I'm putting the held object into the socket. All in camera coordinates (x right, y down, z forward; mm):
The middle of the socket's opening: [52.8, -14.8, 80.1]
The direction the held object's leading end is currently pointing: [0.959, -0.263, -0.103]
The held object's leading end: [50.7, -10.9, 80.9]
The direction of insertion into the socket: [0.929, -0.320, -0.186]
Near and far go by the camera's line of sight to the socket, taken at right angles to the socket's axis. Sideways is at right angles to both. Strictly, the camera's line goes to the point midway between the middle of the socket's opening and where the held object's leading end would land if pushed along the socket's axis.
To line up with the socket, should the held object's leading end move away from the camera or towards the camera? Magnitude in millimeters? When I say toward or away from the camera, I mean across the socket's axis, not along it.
0 mm

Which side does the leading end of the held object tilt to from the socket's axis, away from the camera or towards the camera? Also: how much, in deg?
Away, 5°

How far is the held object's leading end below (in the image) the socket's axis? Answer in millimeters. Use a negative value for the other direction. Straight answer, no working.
3

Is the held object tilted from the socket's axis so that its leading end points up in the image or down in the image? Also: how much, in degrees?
Down, 3°
